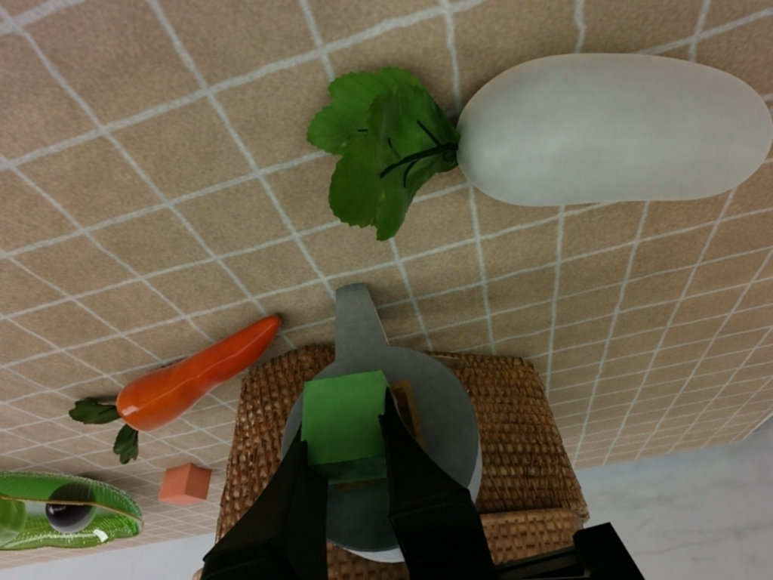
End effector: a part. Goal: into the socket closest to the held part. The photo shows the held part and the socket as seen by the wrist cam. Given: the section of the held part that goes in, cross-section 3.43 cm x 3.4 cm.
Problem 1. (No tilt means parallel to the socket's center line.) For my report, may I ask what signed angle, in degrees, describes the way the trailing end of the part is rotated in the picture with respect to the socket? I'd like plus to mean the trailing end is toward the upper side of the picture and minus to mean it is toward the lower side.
-2°
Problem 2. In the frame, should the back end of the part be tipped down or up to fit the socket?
up
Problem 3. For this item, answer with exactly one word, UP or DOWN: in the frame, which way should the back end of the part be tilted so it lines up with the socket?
UP
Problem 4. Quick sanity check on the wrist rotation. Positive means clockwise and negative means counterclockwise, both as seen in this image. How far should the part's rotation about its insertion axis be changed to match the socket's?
-7°
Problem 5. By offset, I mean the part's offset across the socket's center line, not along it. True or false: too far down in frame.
True
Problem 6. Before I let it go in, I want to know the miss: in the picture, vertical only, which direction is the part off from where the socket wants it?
Down
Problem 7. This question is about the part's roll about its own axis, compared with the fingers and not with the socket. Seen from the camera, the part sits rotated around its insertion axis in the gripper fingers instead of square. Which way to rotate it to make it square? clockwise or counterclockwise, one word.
counterclockwise
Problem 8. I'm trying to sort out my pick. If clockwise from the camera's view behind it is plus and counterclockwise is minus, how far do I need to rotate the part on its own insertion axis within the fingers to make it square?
-7°
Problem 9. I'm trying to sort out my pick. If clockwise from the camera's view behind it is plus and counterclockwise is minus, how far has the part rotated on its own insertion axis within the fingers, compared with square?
7°
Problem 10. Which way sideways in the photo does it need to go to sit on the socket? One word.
right
